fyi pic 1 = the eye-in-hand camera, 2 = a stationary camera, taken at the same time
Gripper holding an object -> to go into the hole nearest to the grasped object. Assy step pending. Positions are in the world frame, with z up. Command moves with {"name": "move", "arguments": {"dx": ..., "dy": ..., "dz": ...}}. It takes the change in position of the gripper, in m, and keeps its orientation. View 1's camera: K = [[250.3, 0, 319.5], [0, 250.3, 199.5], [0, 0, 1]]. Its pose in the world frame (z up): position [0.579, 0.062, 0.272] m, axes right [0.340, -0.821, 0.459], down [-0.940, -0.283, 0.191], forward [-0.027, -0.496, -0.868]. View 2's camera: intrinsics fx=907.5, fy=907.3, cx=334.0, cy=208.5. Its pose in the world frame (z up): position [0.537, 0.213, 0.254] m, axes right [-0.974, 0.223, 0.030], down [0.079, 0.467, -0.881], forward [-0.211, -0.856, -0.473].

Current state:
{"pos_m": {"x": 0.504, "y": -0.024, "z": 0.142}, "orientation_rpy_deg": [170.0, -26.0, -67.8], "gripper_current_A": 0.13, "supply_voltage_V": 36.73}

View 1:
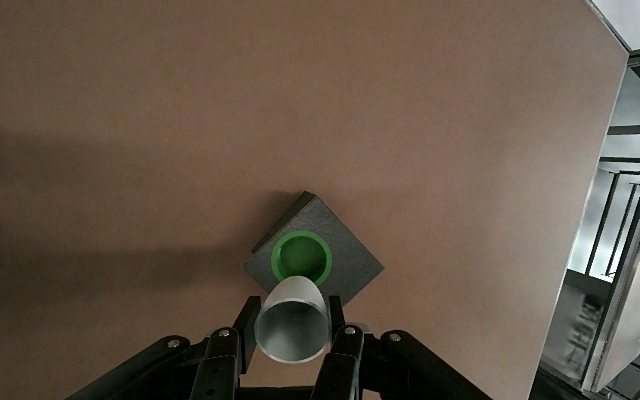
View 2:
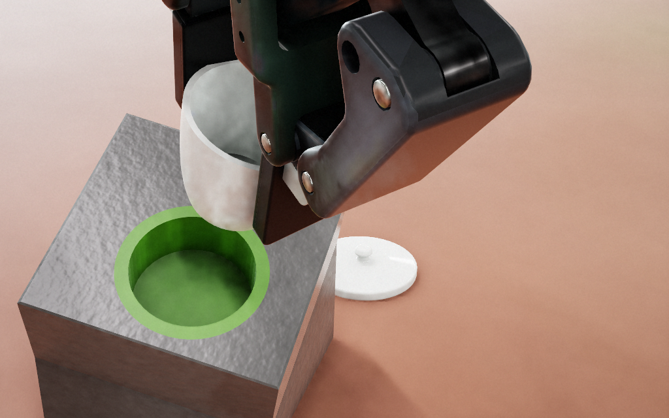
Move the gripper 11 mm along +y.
{"name": "move", "arguments": {"dx": 0.000, "dy": 0.011, "dz": 0.000}}
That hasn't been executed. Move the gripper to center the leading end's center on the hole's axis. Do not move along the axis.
{"name": "move", "arguments": {"dx": 0.012, "dy": 0.003, "dz": -0.001}}
